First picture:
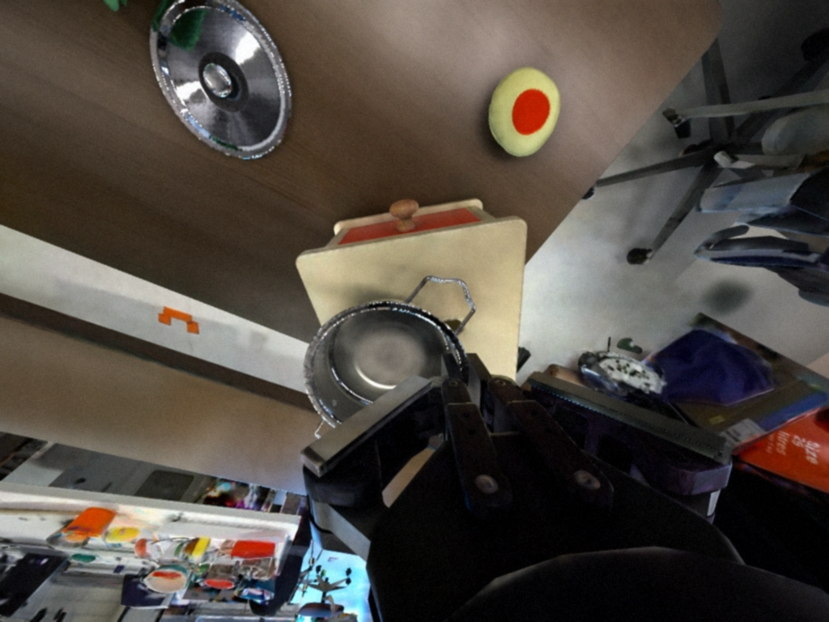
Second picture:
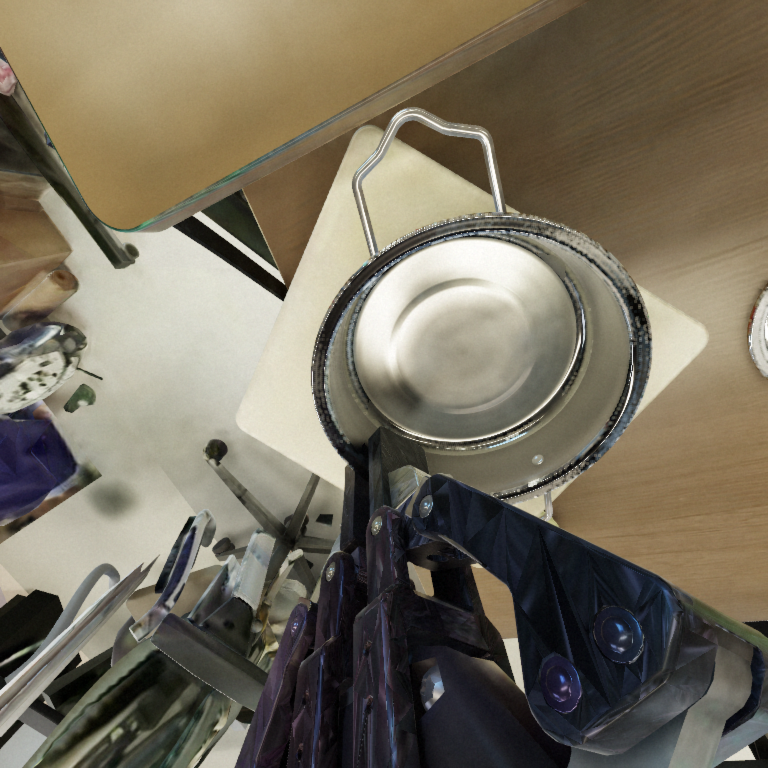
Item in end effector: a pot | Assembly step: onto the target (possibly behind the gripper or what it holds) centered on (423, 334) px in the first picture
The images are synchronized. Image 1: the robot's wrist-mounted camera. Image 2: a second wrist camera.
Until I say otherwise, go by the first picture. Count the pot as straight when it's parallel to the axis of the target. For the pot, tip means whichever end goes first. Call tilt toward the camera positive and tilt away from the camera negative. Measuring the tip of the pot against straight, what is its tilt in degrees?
-12°
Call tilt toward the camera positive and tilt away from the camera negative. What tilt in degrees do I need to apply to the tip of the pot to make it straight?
+12°
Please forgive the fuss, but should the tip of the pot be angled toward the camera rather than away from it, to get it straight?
Yes
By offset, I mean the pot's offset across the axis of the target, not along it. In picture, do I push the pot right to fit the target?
Yes
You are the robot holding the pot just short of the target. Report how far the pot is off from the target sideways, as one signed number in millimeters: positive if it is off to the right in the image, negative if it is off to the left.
-24.9 mm
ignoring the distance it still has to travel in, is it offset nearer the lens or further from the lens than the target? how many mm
further from the lens, 4.5 mm
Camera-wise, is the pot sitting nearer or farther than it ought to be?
farther
